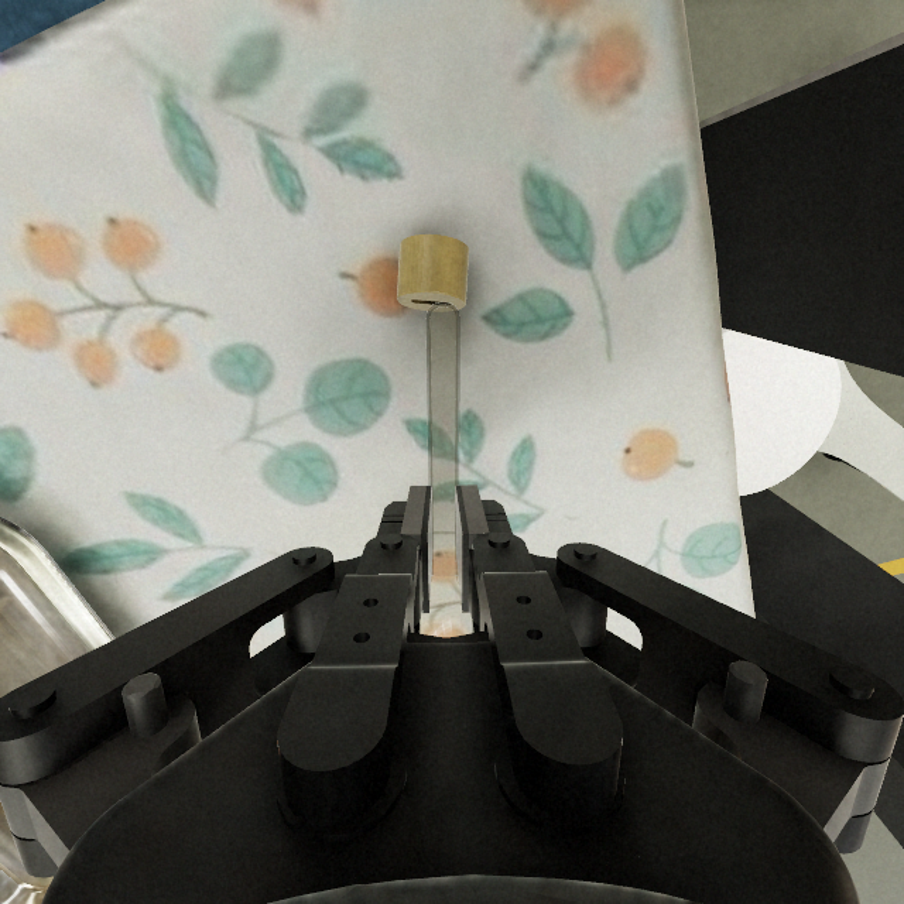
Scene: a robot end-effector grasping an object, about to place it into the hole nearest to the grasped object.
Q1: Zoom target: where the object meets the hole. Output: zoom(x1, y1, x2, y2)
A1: zoom(360, 260, 510, 410)
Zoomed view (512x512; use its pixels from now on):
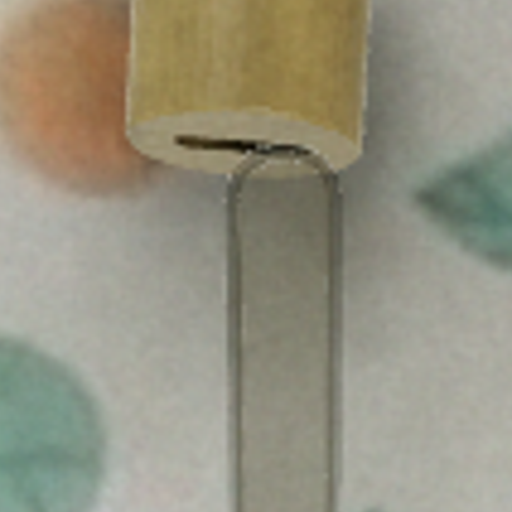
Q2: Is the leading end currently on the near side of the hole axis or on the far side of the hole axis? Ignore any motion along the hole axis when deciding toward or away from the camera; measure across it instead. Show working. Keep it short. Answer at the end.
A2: Leading end at [283, 144], hole at [243, 146]
Gap along the axis ≈ 0.7 mm
Pushed straight in, it lands at [283, 137]
Its miss has a component of 12.6 px to the near side
Scale that way ≈ 2.91 px/mm
Offset = 12.6 / 2.91 = 4.3 mm
Answer: near side
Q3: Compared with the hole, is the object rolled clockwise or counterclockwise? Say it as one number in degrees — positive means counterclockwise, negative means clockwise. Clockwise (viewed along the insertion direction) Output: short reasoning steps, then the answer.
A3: Across its leading end, its midline runs from [241, 145] to [325, 143]
Matched to the hole, that would run from [241, 143] to [325, 145]
So it's rolled about 7° counterclockwise
Answer: +7
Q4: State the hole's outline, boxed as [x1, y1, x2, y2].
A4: [174, 136, 312, 156]
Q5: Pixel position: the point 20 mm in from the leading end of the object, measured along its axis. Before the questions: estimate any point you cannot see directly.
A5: [284, 360]
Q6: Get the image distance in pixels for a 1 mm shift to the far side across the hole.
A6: 2.8
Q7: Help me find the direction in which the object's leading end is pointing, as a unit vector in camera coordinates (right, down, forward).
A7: [-0.01, -1.00, 0.00]
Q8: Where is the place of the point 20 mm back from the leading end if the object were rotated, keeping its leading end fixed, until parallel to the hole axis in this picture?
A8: [270, 361]
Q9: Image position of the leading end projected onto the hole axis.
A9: [243, 153]
